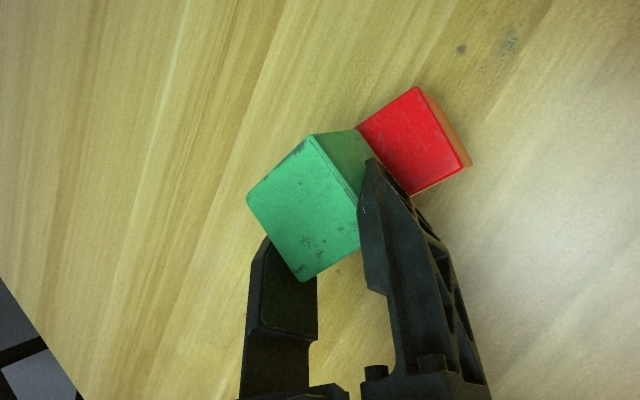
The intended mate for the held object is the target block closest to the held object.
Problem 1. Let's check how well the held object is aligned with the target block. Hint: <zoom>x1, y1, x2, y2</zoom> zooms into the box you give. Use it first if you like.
<zoom>210, 40, 510, 340</zoom>
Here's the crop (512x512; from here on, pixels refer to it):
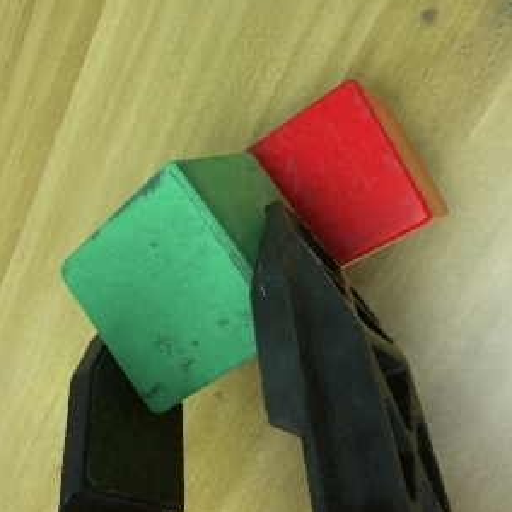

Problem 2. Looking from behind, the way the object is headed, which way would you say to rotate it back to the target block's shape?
Clockwise.

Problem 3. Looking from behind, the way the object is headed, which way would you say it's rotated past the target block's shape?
Counterclockwise.

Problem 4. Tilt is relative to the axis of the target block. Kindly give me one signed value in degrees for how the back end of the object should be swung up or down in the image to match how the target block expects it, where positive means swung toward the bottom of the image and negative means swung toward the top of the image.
-6°

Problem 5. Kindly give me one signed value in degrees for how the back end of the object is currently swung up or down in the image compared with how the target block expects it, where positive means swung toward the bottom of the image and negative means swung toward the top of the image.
+6°

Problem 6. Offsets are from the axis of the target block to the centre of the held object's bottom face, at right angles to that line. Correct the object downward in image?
No

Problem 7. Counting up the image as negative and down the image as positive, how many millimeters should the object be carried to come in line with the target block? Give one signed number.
-15 mm

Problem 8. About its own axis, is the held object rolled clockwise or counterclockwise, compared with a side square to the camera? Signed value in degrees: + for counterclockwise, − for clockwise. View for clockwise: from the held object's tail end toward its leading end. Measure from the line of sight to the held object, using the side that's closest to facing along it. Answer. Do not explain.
9

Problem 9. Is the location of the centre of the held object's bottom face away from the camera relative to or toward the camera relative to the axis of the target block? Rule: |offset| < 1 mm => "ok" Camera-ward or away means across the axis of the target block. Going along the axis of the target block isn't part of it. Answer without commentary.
away

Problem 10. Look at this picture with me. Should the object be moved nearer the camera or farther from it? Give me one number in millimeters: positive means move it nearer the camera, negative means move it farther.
+21 mm

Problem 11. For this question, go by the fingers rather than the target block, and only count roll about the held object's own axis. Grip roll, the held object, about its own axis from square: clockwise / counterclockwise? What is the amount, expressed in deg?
counterclockwise, 7°
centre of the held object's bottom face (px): (238, 257)
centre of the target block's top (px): (320, 189)
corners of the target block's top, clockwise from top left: (223, 164), (352, 74), (435, 218), (290, 292)
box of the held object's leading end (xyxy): [147, 147, 346, 355]
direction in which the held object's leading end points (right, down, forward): [0.48, -0.23, 0.85]
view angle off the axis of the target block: 17°
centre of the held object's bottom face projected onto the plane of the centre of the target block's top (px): (251, 254)
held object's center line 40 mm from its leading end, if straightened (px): (156, 277)
